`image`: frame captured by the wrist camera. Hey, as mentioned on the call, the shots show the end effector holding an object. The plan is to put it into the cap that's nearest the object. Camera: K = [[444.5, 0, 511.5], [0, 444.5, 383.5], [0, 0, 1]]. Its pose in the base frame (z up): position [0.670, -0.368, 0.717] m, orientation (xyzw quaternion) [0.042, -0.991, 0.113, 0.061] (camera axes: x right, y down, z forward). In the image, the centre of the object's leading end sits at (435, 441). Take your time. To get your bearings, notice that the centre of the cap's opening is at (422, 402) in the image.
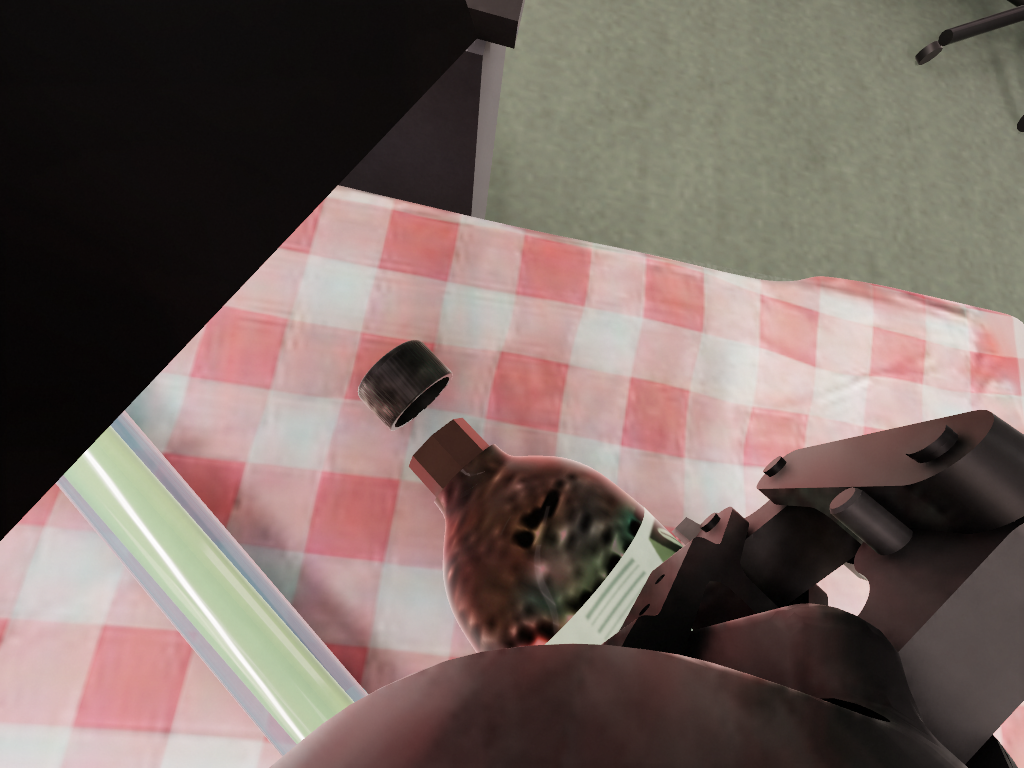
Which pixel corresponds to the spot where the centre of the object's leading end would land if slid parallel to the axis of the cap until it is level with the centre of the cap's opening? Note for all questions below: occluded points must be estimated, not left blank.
(408, 412)

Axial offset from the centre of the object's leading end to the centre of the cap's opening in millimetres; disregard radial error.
13.4 mm

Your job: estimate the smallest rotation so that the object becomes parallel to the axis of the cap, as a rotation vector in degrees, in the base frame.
[-4, -5, 1]

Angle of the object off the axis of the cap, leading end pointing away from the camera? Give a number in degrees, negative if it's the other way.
6

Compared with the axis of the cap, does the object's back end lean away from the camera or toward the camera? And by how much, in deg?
6° toward

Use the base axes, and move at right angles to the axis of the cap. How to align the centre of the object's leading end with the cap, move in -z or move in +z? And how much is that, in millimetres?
4.0 mm -z

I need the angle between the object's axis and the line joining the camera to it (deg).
78

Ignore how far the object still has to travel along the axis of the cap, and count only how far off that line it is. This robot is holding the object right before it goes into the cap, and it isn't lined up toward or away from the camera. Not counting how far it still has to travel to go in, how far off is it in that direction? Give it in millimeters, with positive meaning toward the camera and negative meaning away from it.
+4.4 mm

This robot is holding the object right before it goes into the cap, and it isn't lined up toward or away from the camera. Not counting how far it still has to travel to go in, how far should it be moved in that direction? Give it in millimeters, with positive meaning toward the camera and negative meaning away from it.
-4.4 mm

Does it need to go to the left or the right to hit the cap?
right

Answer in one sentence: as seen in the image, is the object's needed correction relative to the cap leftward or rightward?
Its needed correction is rightward.

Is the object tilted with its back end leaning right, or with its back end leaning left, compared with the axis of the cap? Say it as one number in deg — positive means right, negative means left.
0

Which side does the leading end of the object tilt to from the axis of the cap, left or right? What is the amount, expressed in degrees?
0°

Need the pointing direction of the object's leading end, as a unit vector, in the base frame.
[0.74, -0.67, -0.11]

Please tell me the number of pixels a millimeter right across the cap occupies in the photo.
3.0

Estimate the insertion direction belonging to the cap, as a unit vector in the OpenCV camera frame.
[-0.70, -0.71, 0.07]

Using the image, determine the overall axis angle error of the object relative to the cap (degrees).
6
